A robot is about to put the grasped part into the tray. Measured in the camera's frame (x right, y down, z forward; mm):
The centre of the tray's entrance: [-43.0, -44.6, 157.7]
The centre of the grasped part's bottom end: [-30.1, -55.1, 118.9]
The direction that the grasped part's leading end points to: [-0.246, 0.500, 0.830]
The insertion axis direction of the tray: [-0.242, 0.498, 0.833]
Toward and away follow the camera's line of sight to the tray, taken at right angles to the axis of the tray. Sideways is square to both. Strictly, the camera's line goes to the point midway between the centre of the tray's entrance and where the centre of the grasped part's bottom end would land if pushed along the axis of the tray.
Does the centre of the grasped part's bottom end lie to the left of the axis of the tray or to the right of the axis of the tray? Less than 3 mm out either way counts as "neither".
neither
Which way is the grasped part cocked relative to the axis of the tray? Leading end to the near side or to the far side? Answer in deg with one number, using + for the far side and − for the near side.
-0.1
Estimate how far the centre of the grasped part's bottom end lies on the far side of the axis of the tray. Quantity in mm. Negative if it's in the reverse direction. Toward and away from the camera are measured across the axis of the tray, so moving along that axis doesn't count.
-11.2
